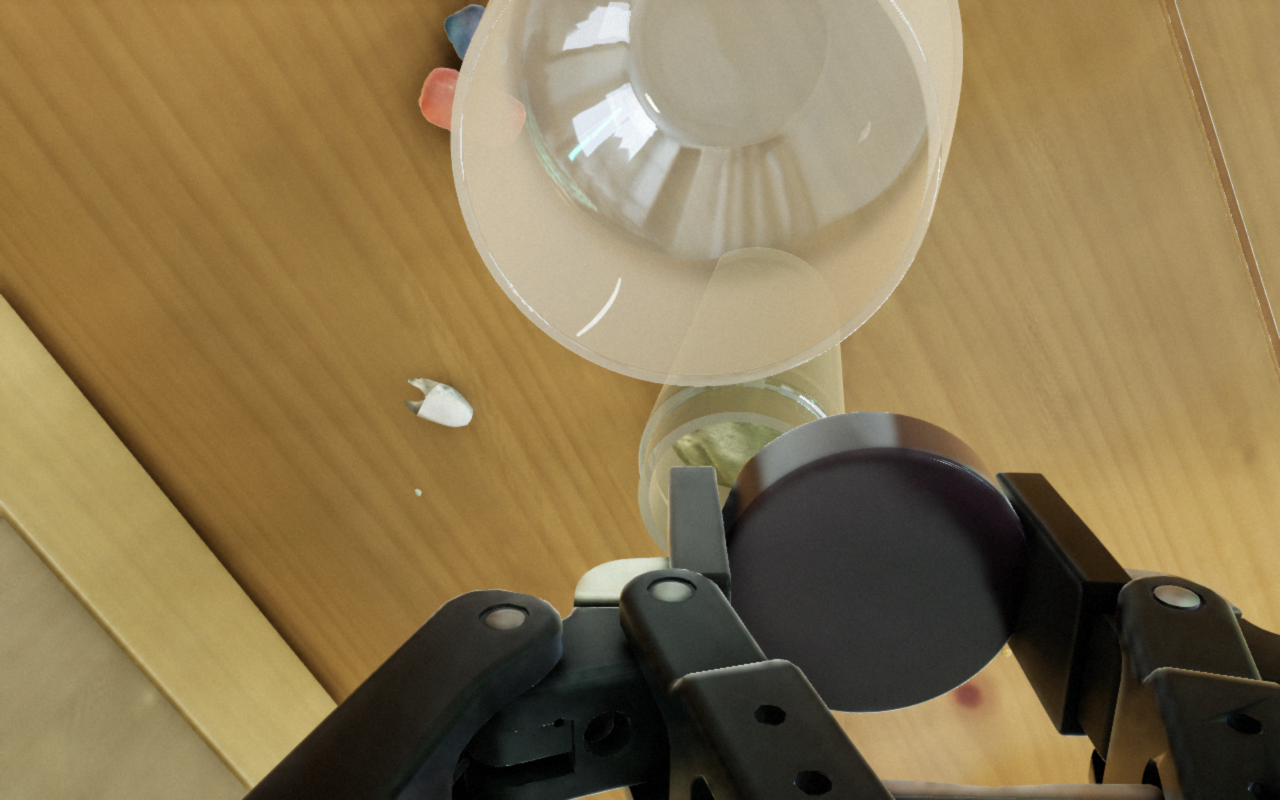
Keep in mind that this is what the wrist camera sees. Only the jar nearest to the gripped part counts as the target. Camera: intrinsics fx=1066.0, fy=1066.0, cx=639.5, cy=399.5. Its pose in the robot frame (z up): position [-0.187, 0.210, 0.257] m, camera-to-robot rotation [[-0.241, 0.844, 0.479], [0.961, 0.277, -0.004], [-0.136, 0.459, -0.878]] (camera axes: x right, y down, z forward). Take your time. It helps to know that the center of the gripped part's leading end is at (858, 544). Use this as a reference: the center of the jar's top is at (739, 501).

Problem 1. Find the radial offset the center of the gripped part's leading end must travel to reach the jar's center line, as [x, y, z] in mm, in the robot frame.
[21.3, -14.2, 0.0]

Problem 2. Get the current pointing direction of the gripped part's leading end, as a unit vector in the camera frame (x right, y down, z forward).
[0.02, -0.41, 0.91]

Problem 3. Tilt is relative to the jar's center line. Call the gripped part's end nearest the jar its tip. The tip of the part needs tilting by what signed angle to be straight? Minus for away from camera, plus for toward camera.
+3°

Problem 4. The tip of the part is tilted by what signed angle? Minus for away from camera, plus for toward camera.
-3°

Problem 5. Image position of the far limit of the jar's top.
(739, 584)

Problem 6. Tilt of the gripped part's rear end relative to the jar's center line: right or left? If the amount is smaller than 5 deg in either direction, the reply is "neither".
right

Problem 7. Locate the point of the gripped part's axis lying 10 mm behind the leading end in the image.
(869, 582)

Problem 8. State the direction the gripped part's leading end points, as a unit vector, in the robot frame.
[0.09, -0.10, -0.99]

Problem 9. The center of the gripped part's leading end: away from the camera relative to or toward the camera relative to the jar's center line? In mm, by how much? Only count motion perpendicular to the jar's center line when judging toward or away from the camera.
16.3 mm toward

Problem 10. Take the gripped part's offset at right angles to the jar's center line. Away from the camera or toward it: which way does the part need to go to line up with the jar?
away

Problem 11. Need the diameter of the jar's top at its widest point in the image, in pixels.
205

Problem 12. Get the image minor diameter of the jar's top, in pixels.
170

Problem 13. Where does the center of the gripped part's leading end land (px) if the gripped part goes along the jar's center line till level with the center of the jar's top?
(849, 428)

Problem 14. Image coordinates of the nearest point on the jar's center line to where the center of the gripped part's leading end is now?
(726, 624)

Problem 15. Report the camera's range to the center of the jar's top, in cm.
20.3 cm

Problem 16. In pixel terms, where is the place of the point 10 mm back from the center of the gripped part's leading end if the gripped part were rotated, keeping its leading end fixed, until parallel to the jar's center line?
(861, 585)

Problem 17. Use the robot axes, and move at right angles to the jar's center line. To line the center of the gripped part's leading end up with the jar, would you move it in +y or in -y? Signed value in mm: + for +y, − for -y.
-14.2

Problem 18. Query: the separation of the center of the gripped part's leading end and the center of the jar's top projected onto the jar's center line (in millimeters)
35.9

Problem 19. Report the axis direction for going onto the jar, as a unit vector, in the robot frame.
[0.00, 0.00, -1.00]

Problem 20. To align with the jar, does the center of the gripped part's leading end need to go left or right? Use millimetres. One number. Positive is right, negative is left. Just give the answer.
-19.7

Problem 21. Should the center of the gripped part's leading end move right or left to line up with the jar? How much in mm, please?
19.7 mm left
